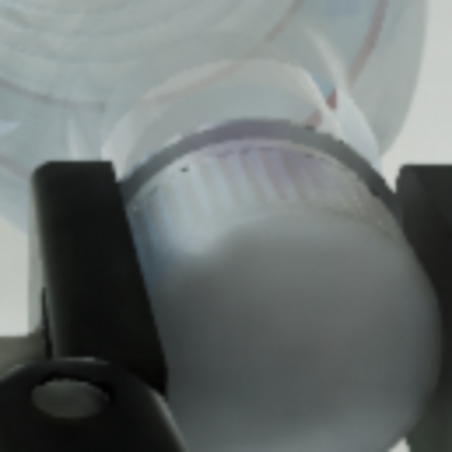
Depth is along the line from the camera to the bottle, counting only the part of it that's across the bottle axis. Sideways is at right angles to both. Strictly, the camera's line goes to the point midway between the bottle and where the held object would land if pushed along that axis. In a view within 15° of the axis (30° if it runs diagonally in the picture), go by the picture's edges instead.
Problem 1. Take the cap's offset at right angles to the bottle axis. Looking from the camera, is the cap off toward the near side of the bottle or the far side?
Near side

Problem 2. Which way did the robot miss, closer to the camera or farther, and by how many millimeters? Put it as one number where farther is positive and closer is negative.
-1.6 mm

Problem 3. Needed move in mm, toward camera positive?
-1.6 mm

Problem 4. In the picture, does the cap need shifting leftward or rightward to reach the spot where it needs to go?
It needs shifting rightward.

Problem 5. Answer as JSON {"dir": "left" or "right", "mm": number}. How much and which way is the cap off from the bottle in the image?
{"dir": "left", "mm": 1.8}

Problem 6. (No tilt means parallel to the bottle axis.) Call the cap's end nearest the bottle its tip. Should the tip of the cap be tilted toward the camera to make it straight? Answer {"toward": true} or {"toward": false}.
{"toward": true}
